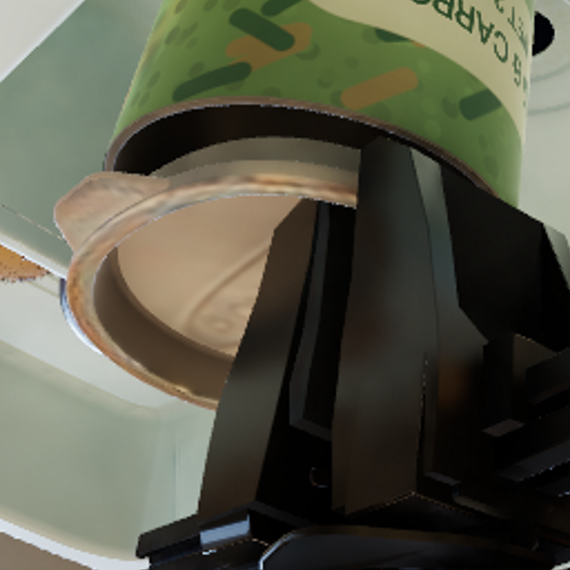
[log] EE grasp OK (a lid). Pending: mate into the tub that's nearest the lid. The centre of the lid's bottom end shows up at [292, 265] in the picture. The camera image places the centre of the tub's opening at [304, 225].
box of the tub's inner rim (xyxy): [114, 106, 501, 316]
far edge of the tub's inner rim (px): [284, 308]
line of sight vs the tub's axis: 60°
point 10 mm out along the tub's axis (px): [291, 282]
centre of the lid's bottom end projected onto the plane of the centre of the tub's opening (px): [301, 225]
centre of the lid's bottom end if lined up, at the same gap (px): [295, 265]

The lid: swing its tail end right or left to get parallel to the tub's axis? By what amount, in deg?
left, 5°

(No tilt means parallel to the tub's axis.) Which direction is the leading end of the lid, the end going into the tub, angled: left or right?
left

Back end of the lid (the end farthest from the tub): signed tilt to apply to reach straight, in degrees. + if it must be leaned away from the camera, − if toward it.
7°
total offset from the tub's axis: 0.05 cm
